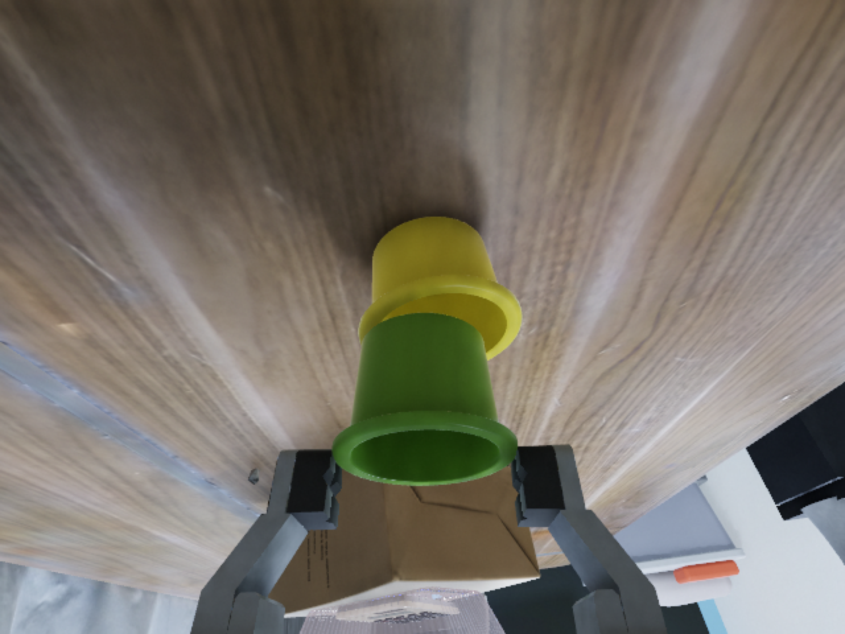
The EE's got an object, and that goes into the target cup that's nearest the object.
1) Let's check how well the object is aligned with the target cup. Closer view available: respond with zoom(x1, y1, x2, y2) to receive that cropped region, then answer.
zoom(300, 250, 620, 570)
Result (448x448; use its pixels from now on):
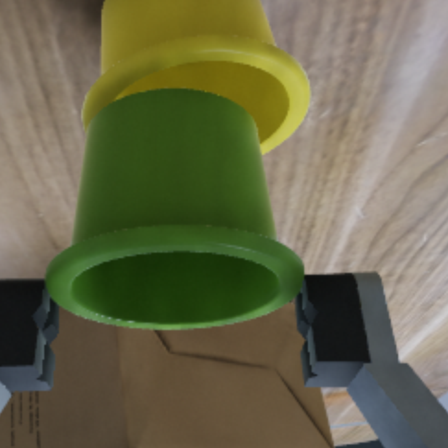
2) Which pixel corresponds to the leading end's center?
(171, 137)
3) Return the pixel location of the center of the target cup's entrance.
(198, 120)
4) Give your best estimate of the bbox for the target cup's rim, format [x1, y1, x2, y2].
[106, 63, 290, 167]
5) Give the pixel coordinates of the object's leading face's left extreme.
(88, 142)
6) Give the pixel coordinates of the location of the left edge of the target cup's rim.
(106, 134)
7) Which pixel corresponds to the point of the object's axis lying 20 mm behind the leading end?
(173, 216)
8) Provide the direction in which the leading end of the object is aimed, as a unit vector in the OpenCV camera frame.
[-0.02, -0.81, 0.59]
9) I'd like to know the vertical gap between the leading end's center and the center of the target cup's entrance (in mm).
5.6
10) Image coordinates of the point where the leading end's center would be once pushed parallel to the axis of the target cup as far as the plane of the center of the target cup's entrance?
(169, 116)
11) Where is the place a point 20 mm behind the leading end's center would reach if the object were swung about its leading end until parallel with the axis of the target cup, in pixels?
(182, 216)
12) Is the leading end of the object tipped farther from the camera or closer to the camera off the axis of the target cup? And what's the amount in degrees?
1 degree farther
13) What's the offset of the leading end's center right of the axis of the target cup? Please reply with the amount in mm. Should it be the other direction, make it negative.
-6.6
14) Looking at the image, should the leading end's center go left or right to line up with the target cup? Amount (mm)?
6.6 mm right
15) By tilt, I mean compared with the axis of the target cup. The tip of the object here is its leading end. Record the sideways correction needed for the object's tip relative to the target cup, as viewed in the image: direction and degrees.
Left, 5°
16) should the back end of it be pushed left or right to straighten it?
right
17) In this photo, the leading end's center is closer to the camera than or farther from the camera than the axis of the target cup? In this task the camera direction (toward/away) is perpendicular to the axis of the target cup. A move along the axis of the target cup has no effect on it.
Closer
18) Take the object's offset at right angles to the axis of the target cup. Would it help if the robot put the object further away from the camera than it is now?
Yes
